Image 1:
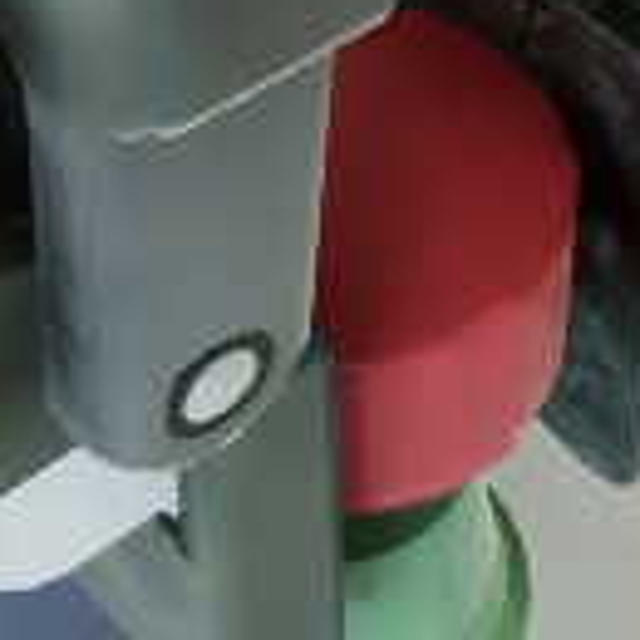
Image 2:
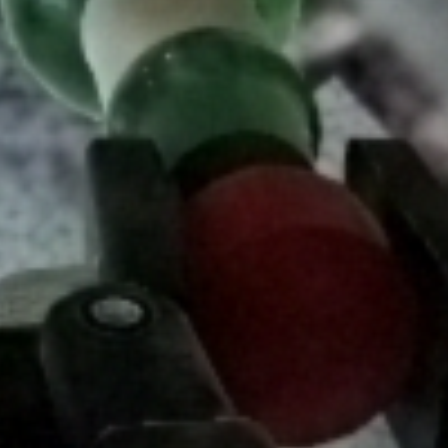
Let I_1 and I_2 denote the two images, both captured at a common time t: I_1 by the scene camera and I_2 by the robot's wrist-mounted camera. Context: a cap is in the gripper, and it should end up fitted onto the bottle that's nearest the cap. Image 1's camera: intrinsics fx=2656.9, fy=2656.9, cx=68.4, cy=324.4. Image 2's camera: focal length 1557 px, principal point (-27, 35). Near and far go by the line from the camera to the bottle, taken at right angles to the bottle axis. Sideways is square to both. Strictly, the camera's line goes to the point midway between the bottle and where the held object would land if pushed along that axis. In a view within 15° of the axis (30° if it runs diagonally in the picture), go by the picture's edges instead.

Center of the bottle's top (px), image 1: (326, 434)
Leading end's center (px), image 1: (352, 333)
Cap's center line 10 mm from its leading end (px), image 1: (347, 226)
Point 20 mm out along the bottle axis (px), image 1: (317, 235)
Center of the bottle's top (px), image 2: (240, 206)
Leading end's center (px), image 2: (268, 268)
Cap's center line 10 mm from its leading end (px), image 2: (286, 316)
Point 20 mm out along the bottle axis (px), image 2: (275, 295)
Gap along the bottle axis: 11.5 mm
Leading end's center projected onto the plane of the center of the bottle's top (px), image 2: (248, 218)
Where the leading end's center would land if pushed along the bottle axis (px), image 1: (356, 442)
